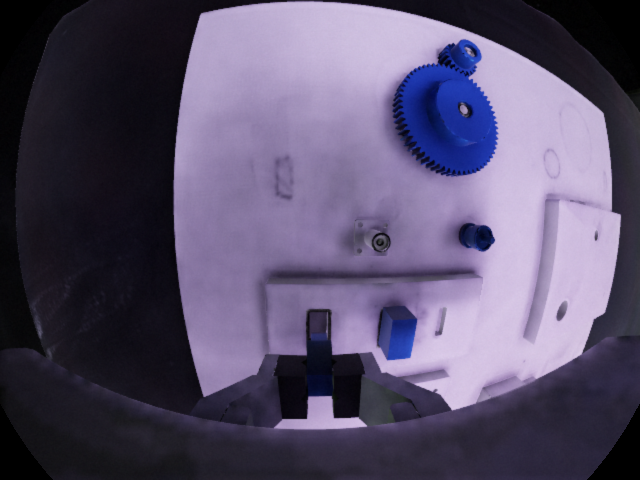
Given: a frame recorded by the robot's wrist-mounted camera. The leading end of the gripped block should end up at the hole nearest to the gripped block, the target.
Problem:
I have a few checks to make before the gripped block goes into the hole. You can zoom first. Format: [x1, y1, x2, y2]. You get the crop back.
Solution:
[260, 300, 380, 420]
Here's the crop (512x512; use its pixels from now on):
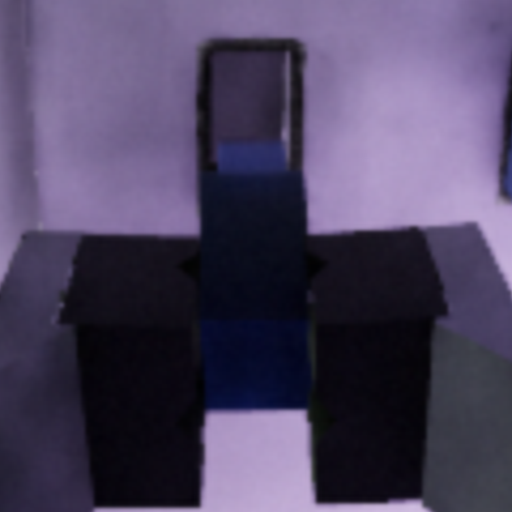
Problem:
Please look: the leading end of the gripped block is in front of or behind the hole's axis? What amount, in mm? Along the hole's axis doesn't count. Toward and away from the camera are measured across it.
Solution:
behind, 0.5 mm
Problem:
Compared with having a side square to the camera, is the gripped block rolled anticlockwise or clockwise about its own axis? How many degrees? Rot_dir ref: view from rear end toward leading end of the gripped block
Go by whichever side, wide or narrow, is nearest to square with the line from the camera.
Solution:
0°
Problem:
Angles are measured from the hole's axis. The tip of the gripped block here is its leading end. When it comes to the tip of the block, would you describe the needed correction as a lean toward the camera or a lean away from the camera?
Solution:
Toward
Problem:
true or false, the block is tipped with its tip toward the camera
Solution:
false
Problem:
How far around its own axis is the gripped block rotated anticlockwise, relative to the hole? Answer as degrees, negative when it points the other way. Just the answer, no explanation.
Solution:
3
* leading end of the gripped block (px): [254, 214]
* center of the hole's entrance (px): [250, 133]
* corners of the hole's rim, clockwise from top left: [210, 52], [292, 51], [287, 207], [211, 208]
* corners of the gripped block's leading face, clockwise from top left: [218, 137], [284, 134], [288, 285], [226, 288]
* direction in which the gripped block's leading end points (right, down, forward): [-0.02, -0.07, 1.00]
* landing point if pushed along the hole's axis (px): [248, 136]
